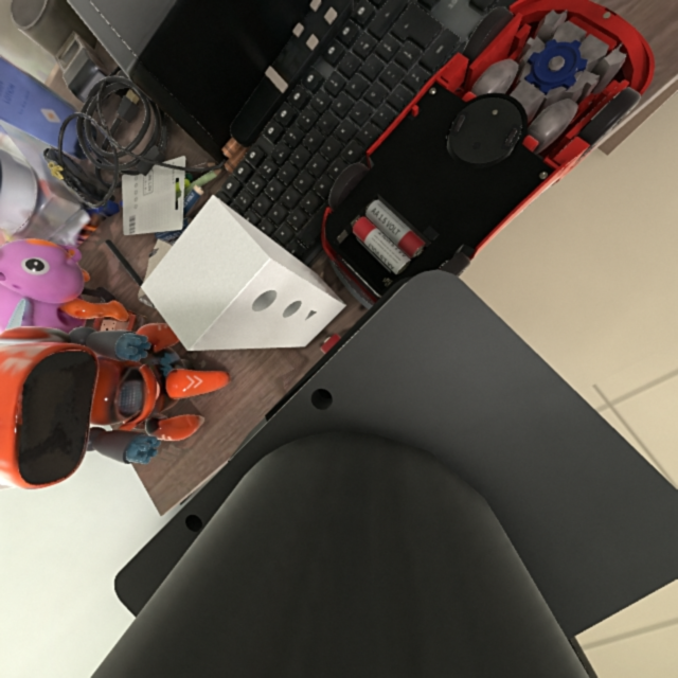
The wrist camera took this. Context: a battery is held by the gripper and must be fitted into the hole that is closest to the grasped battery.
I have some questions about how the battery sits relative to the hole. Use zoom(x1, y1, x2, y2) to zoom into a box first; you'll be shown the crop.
zoom(240, 260, 350, 370)
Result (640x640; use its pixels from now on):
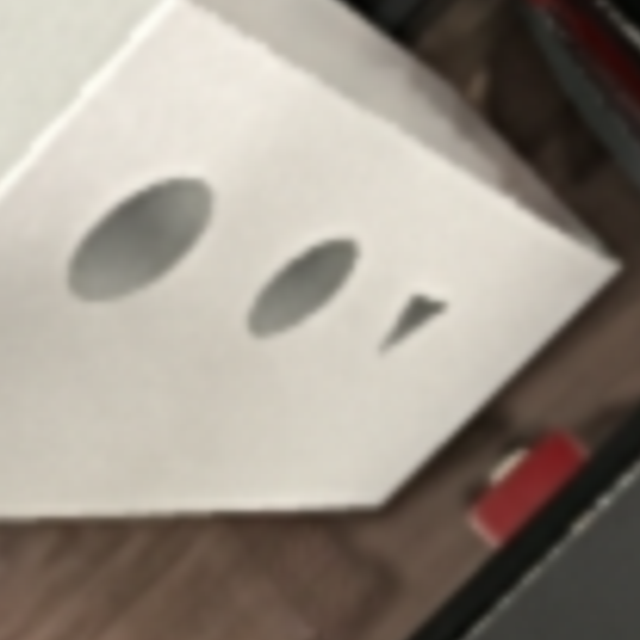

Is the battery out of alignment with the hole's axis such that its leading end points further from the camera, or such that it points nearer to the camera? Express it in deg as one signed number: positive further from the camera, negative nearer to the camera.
-7

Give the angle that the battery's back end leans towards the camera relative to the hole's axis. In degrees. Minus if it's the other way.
-7

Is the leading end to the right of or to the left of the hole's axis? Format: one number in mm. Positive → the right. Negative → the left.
4
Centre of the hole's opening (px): (303, 287)
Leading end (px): (506, 464)
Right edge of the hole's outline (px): (356, 242)
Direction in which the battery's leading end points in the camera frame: [-0.69, -0.72, 0.07]
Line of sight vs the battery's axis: 84 degrees
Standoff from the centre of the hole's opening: 32 mm
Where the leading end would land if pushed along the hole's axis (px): (320, 256)
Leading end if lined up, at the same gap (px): (485, 492)
